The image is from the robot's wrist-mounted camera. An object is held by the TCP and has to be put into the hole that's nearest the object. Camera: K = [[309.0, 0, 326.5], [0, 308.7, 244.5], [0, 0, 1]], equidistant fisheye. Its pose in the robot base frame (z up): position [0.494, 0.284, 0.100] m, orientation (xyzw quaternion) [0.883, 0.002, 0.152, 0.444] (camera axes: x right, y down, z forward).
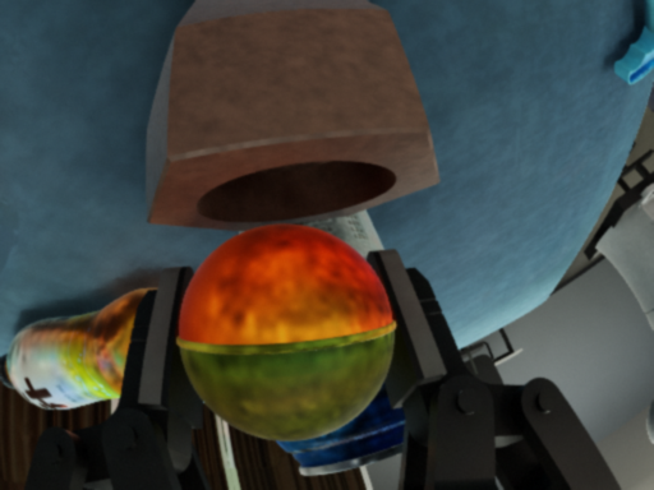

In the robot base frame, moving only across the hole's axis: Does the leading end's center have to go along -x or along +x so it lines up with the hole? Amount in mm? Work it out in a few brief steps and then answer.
Move right ≈ 5.2 mm, along [0.99, 0.14, 0.08]
Move farther from the camera ≈ -3.5 mm, along [0.16, -0.85, -0.50]
x: 5.2 × 0.99 + -3.5 × 0.16 = 4.6 mm
Answer: 4.6 mm +x

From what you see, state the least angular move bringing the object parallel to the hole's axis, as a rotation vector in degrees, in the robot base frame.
[3, 5, 3]

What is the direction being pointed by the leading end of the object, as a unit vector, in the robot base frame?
[0.09, 0.45, -0.89]

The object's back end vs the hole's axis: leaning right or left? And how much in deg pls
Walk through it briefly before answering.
Leading end at x=278, y=227
30 mm back along its center line: x=288, y=355
If it were straight, that would be at x=298, y=352
The difference has a component of 10.4 px left
At about 4.27 px/mm, that's 10.4 / 4.27 = 2.4 mm
Its back end leans asin(2.4 / 30) = 5° that way, so its leading end points right
Answer: 5° left

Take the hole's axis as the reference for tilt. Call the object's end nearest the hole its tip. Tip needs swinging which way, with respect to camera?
Toward the camera.

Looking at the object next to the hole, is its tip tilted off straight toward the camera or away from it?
Its tip is tilted off away from the camera.

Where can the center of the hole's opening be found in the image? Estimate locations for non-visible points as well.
x=297, y=199

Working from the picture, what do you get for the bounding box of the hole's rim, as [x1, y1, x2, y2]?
[196, 160, 395, 222]

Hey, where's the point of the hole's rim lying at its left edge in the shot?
x=200, y=214

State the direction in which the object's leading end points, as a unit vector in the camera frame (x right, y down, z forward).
[-0.09, -0.98, 0.17]

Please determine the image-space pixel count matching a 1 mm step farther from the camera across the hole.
1.1

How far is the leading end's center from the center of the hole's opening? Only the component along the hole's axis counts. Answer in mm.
5.2 mm

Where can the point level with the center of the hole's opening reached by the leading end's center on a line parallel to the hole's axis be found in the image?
x=275, y=206

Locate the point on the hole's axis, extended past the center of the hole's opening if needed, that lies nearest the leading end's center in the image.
x=300, y=221

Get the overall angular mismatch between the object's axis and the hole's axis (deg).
6
